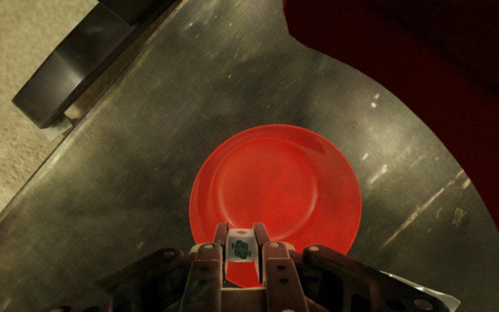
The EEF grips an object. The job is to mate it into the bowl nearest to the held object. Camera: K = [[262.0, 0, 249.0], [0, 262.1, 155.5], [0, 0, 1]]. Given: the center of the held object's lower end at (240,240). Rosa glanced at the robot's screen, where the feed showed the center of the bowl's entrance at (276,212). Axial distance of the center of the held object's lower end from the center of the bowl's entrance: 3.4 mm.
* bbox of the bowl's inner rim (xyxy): [192, 126, 359, 290]
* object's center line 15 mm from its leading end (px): (241,249)
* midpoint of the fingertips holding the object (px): (241,237)
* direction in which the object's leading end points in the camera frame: [-0.05, -0.05, 1.00]
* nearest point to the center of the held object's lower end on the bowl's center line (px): (277,214)
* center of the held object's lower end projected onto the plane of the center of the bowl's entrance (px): (240,237)
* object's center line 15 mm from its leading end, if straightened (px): (241,251)
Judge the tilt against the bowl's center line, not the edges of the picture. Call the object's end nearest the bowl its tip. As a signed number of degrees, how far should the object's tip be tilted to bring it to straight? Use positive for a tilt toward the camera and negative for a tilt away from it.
+6°
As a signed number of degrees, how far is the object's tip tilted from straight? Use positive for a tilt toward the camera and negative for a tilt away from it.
-6°
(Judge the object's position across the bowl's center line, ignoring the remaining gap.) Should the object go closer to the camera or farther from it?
Closer
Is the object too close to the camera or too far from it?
Too far
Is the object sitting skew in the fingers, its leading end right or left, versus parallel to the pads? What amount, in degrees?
0°
